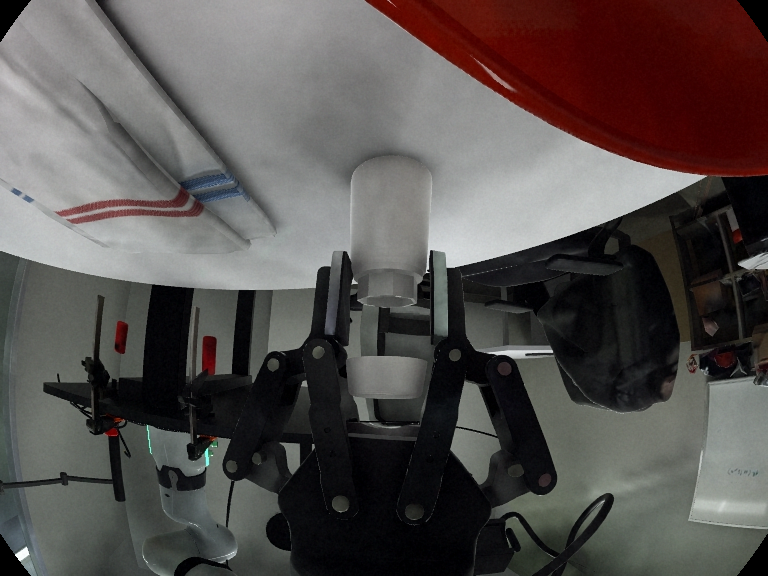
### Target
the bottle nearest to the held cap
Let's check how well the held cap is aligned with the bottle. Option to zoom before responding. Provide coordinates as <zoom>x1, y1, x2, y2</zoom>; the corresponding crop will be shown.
<zoom>290, 260, 490, 460</zoom>
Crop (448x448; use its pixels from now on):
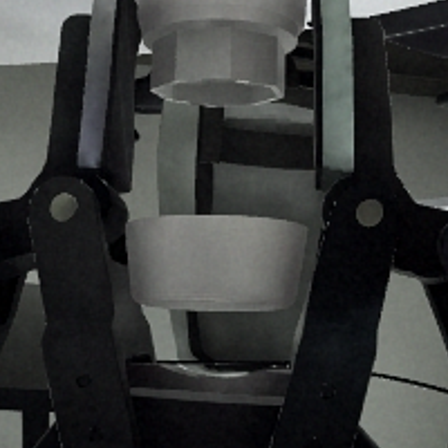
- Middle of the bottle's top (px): [218, 93]
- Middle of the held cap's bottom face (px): [216, 229]
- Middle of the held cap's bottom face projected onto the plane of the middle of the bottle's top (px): [220, 76]

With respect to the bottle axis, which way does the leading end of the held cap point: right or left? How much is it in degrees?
0 degrees
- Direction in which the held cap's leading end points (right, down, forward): [0.03, -0.93, 0.37]
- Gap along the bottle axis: 28.3 mm
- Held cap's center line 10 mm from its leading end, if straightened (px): [214, 285]

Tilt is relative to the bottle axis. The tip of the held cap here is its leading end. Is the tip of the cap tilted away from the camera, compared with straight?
Yes
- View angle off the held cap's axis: 82 degrees
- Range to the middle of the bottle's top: 14.6 cm
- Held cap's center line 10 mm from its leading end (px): [214, 285]

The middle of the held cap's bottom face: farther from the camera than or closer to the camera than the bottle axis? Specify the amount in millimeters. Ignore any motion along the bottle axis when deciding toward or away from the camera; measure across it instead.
Unclear from this view: somewhere between 19.0 mm closer and 9.0 mm closer. A closer look or another angle would help.
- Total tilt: 7 degrees
